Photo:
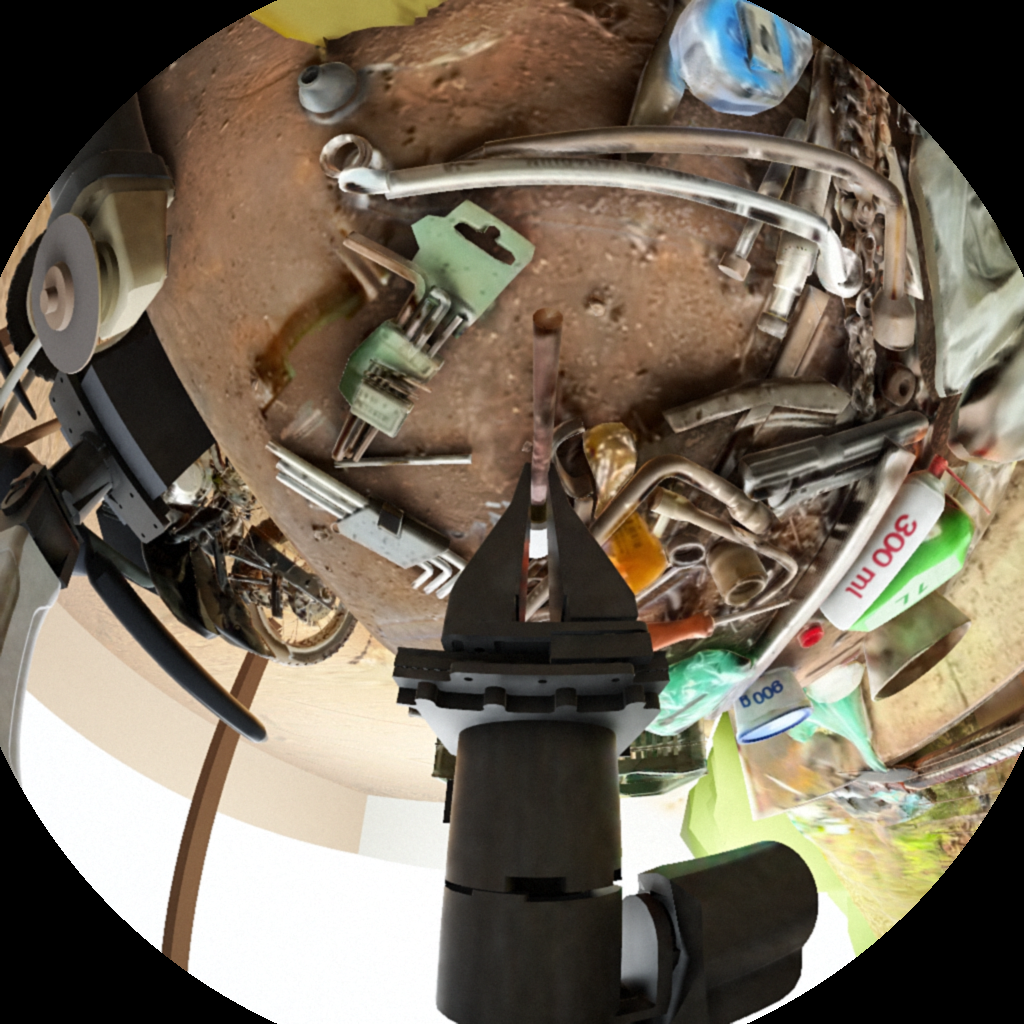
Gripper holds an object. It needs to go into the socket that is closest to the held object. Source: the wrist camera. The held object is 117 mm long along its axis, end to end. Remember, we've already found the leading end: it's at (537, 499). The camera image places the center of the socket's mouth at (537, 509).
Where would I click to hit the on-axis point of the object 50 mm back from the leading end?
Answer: (540, 451)

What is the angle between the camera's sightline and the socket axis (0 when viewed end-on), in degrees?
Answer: 24°

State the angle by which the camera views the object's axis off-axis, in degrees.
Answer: 22°

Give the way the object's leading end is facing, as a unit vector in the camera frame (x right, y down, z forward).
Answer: [0.04, 0.34, 0.94]

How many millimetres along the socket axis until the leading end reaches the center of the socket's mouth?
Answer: 1.6 mm

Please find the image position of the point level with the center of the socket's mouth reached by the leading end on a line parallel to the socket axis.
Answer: (537, 501)

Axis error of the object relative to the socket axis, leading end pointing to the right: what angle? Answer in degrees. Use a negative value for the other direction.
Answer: 0

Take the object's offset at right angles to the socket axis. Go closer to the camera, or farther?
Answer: Closer.

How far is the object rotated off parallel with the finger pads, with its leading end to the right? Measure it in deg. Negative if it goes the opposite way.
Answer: 0

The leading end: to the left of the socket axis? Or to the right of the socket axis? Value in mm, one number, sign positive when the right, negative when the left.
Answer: 0.1

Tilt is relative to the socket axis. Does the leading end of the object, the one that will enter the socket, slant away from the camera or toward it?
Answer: away

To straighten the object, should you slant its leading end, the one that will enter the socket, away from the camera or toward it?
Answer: toward

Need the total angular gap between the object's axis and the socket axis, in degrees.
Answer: 4°
